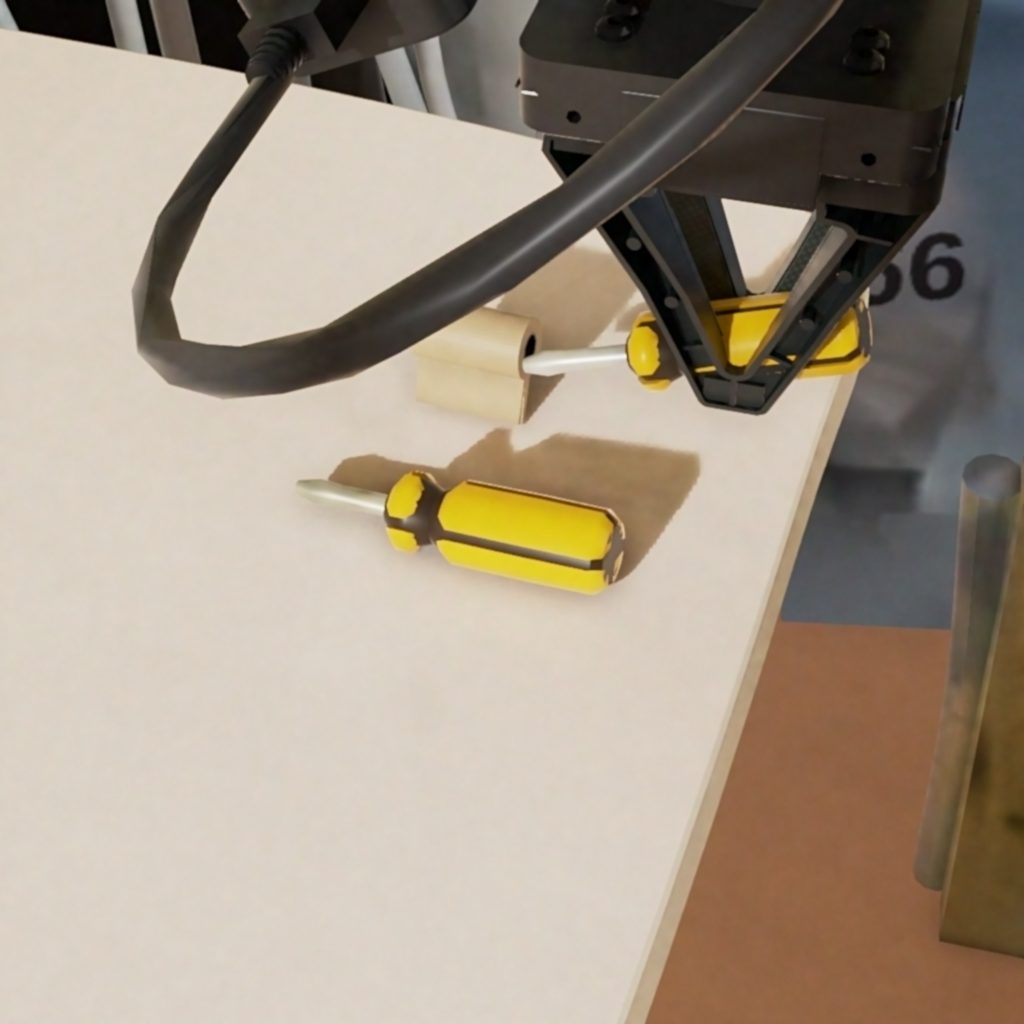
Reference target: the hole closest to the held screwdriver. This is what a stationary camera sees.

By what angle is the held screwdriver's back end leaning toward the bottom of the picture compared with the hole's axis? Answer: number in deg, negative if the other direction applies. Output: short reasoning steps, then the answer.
Leading end at (525, 365)
50 mm back along its center line: (748, 339)
If it were straight, that would be at (750, 414)
The difference has a component of 72.6 px toward the top of the picture
At about 4.92 px/mm, that's 72.6 / 4.92 = 14.8 mm
Its back end leans asin(14.8 / 50) = 17° that way, so its leading end points toward the bottom of the picture
So: -17
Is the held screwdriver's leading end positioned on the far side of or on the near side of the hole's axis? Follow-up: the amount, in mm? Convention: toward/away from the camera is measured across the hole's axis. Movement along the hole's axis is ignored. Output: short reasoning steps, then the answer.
Leading end at (525, 365), hole at (530, 349)
Gap along the axis ≈ 1.2 mm
Pushed straight in, it lands at (520, 364)
Its miss has a component of 6.2 px to the near side
Scale that way ≈ 1.51 px/mm
Offset = 6.2 / 1.51 = 4.1 mm
So: near side, 4.1 mm
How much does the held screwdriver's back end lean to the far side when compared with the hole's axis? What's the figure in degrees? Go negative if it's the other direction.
-7
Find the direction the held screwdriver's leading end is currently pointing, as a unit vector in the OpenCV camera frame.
[-0.90, 0.07, 0.43]
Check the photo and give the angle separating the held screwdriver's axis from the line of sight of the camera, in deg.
65 degrees
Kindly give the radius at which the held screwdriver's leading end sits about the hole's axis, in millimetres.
5.5 mm
